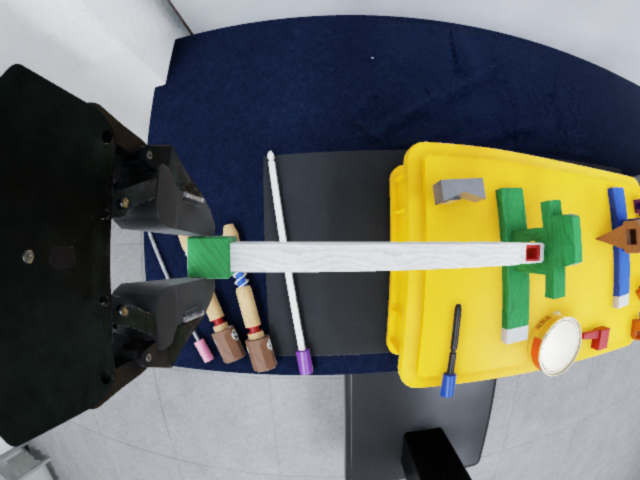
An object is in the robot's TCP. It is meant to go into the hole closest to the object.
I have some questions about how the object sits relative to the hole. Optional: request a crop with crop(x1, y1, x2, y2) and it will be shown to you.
crop(440, 150, 640, 350)
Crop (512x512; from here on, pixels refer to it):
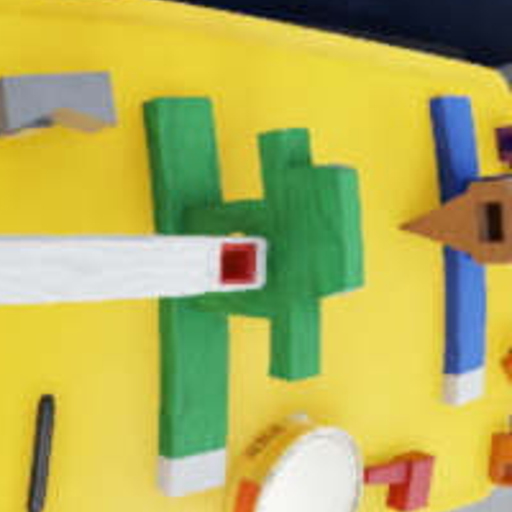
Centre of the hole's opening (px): (489, 222)
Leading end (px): (253, 261)
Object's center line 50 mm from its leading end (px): (159, 264)
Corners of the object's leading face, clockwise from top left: (241, 238), (268, 239), (266, 284), (239, 281)
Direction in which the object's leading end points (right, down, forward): [0.99, 0.00, 0.12]
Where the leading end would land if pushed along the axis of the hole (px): (486, 223)
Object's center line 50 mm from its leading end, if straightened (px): (145, 276)
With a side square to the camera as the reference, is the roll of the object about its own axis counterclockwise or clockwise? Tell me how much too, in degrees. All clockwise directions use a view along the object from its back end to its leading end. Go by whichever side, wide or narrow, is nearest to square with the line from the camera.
Clockwise, 5.2 degrees
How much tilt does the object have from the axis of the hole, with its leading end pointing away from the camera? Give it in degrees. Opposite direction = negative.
10.1
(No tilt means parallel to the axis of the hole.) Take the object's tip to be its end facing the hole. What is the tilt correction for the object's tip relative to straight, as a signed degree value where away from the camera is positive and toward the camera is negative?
-10.1°
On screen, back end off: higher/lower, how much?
Higher, 3.8°
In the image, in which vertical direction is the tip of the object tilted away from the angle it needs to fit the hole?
Down
